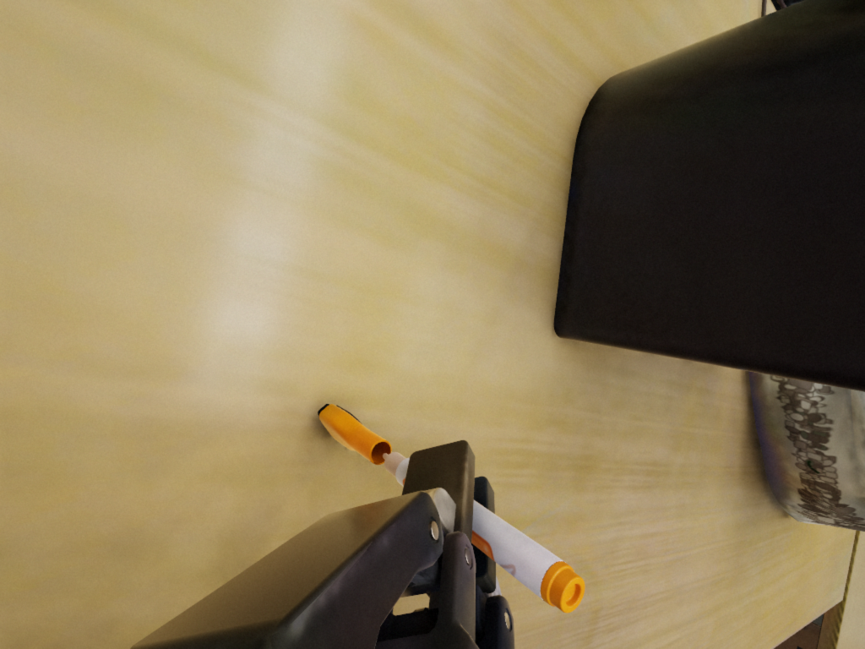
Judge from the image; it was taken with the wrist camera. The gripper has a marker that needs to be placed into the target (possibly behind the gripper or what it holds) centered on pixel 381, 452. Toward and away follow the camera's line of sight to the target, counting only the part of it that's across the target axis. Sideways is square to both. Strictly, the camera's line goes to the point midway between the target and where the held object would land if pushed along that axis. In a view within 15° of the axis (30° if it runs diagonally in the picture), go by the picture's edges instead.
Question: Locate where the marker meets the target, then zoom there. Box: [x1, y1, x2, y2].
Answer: [350, 420, 450, 520]
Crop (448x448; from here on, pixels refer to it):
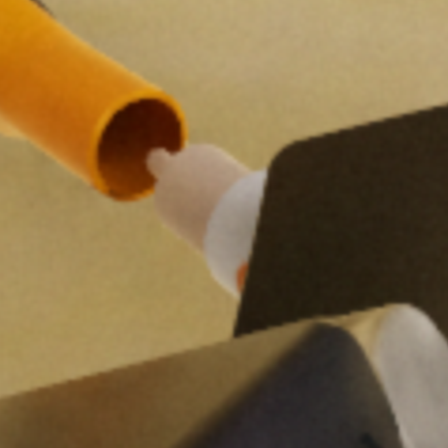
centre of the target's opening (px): (139, 146)
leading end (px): (152, 157)
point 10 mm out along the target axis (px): (197, 184)
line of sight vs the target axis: 37°
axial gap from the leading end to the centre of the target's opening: 2.2 mm
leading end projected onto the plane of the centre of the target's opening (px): (140, 149)
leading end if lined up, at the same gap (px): (152, 154)
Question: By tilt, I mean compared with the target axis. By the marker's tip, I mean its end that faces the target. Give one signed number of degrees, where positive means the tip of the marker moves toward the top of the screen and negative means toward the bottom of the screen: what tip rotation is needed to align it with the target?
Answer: -2
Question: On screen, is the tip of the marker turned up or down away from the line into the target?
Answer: up
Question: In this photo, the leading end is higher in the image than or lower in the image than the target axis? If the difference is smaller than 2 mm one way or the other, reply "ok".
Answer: ok
